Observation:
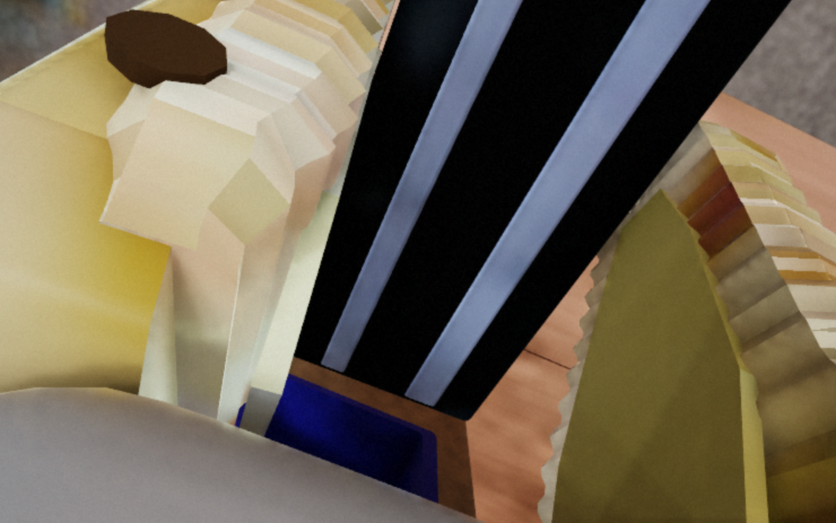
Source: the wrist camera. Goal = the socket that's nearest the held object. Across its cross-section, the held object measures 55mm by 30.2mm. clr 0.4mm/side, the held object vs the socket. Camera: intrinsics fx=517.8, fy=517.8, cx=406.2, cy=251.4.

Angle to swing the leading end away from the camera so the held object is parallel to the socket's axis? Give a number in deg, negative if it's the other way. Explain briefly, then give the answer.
If it were straight, the held object would be seen about 61° from end-on
It's seen about 45° from end-on
Its rear end leans 61 - 45 = 16° nearer to the camera, so its leading end points further from the camera
So: -16
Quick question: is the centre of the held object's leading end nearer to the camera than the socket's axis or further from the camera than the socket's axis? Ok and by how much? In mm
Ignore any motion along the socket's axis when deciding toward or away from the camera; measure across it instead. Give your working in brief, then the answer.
Leading end at (383, 350), socket at (341, 433)
Gap along the axis ≈ 33.4 mm
Pushed straight in, it lands at (340, 436)
Its miss has a component of 4.2 px nearer to the camera
Scale that way ≈ 2.15 px/mm
Offset = 4.2 / 2.15 = 2.0 mm
So: nearer, 2.0 mm
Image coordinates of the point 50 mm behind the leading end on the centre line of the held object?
(456, 213)
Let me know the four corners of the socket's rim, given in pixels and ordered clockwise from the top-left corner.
(271, 372), (423, 433), (422, 503), (240, 432)
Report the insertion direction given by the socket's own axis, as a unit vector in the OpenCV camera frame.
[-0.41, 0.86, 0.31]
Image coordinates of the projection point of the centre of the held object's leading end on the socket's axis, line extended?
(384, 347)
